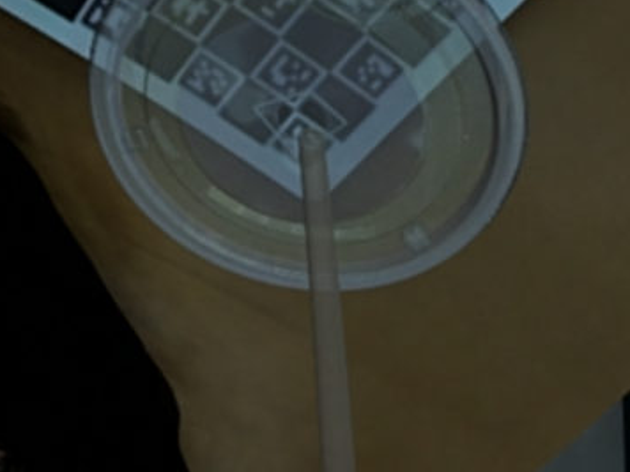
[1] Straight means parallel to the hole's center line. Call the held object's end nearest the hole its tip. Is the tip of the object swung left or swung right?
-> It's swung left.

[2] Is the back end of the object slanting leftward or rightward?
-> It slants rightward.

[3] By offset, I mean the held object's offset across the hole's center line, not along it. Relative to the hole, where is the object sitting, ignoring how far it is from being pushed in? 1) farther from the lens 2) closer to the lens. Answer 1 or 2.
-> 1

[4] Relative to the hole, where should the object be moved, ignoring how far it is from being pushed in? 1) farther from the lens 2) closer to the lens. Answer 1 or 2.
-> 2

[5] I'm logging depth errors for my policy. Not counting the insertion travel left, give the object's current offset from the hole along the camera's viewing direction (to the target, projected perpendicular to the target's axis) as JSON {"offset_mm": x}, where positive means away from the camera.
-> {"offset_mm": 0.8}

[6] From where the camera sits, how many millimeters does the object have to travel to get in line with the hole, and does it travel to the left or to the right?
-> 4.1 mm, to the left

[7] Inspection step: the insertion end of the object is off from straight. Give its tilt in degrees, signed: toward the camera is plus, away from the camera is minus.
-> 4.8°

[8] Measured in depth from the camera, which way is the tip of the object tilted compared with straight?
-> Toward the camera
